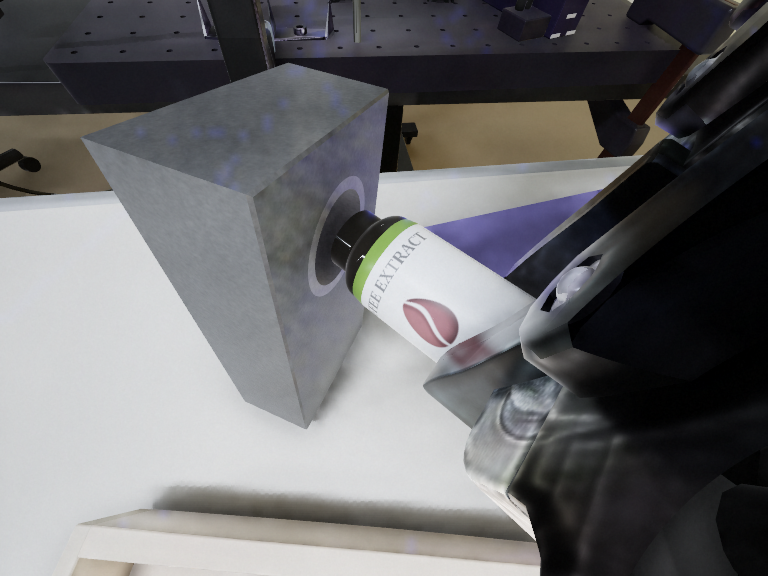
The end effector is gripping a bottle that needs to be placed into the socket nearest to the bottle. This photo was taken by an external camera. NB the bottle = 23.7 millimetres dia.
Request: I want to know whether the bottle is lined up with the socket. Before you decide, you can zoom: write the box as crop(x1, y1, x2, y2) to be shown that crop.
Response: crop(280, 70, 550, 340)
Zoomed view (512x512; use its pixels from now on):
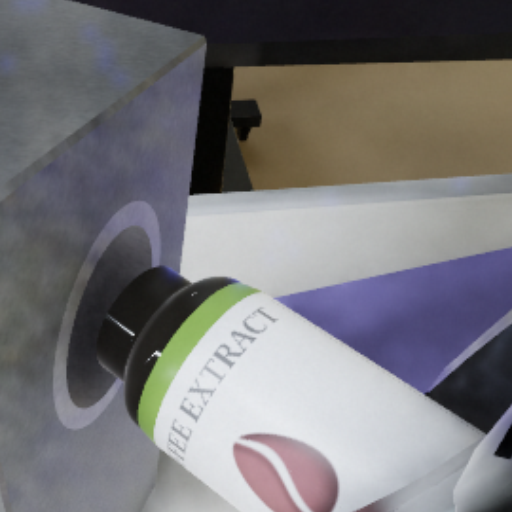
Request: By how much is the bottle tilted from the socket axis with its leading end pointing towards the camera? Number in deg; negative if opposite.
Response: -11
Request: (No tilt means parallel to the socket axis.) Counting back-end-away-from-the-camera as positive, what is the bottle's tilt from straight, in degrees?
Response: -11 degrees
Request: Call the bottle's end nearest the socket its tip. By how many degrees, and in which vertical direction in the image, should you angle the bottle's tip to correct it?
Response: 15° down
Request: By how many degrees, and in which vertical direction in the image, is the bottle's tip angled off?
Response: 15° up
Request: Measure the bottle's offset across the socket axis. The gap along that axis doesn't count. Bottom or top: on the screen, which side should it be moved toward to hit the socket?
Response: bottom
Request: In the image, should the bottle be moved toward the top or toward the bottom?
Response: Bottom
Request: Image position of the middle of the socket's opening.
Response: (113, 320)
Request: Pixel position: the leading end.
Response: (138, 319)
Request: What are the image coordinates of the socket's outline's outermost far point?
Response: (139, 328)
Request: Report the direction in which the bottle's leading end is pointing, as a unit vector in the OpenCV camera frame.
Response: [-0.77, -0.57, 0.29]
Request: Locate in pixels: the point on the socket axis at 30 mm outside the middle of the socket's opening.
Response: (320, 393)
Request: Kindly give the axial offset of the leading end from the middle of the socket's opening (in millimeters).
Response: 3.8
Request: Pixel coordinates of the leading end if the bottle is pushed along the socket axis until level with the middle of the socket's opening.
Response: (112, 310)
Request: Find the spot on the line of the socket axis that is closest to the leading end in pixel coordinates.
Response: (138, 329)
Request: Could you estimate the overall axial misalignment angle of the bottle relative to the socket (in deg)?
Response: 18
